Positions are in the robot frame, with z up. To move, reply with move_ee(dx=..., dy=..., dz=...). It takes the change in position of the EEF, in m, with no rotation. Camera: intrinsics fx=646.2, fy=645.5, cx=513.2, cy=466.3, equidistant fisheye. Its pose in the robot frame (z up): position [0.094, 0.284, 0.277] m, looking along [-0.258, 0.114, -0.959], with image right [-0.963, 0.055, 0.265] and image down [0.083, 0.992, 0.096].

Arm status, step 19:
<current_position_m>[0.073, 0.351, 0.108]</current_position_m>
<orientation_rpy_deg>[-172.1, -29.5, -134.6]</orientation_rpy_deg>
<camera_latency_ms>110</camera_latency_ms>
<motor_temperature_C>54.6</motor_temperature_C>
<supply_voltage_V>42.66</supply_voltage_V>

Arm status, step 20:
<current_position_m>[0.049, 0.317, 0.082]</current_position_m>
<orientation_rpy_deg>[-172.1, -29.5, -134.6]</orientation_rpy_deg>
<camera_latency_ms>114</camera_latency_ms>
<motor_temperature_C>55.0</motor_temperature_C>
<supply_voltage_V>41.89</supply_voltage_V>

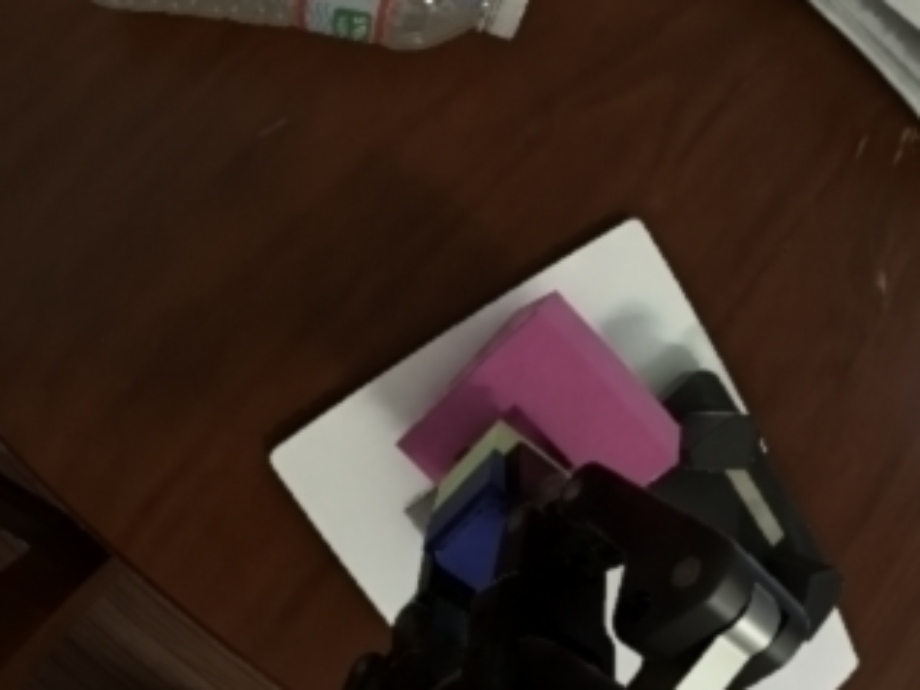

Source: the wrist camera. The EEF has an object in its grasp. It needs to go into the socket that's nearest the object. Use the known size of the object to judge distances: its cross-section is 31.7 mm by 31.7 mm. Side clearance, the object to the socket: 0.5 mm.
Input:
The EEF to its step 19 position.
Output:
move_ee(dx=0.024, dy=0.034, dz=0.026)
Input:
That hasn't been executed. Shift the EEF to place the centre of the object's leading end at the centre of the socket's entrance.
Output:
move_ee(dx=-0.006, dy=-0.004, dz=-0.008)
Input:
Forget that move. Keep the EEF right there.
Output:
move_ee(dx=0.000, dy=0.000, dz=0.000)
